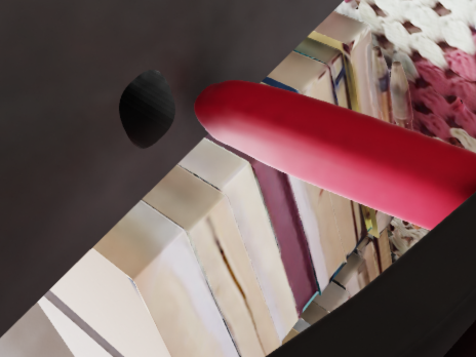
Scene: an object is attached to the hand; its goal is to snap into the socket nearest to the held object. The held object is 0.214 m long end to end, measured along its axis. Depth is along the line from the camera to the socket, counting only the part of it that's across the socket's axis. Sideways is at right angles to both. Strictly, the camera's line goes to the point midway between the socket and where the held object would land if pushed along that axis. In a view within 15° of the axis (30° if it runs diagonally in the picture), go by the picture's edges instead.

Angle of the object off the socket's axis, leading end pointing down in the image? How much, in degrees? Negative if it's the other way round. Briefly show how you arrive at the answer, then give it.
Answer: Leading end at (201, 100)
50 mm back along its center line: (433, 189)
If it were straight, that would be at (421, 228)
The difference has a component of 38.8 px up in the image
At about 6.41 px/mm, that's 38.8 / 6.41 = 6.1 mm
Its back end leans asin(6.1 / 50) = 7° that way, so its leading end points down in the image
So: 7

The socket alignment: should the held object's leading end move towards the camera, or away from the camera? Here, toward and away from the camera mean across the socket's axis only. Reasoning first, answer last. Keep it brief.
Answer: Leading end at (201, 100), socket at (148, 109)
Gap along the axis ≈ 4.0 mm
Pushed straight in, it lands at (187, 92)
Its miss has a component of 24.3 px away from the camera
Scale that way ≈ 3.23 px/mm
Offset = 24.3 / 3.23 = 7.5 mm
So: Towards
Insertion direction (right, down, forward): [-0.77, -0.33, 0.55]
